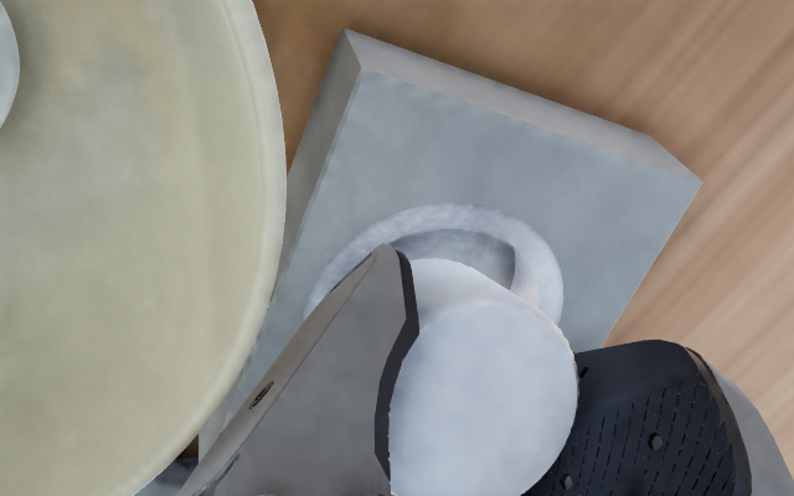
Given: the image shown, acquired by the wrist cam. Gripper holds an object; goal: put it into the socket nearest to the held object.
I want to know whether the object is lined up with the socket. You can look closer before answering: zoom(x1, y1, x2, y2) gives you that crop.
zoom(230, 96, 630, 496)
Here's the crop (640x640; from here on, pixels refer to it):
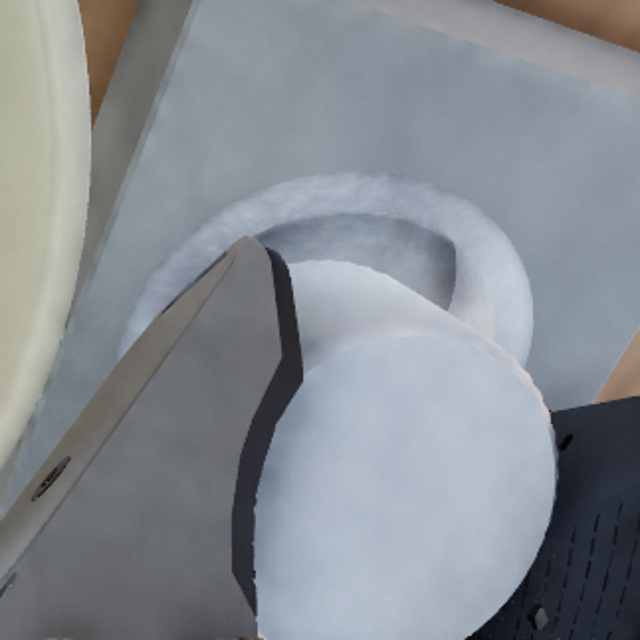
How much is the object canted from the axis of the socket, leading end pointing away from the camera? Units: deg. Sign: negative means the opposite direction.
14
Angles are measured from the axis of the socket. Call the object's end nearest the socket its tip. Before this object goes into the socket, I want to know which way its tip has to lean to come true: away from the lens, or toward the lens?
Toward the lens
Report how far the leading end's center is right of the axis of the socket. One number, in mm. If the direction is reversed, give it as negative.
-5
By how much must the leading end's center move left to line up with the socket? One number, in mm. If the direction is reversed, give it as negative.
-5
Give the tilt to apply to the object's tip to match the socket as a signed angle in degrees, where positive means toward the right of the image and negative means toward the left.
+12°
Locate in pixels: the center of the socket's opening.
[329, 360]
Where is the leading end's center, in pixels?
[308, 419]
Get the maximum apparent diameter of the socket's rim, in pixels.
345 px
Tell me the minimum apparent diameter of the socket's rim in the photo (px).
269 px
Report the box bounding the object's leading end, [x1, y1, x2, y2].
[148, 259, 457, 570]
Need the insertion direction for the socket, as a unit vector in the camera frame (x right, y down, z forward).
[-0.19, -0.51, 0.84]
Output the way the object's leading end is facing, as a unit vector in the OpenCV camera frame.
[-0.31, -0.23, 0.92]
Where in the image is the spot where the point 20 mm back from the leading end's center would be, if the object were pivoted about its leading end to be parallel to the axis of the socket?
[353, 546]
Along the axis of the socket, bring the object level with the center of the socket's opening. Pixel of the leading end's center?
[291, 369]
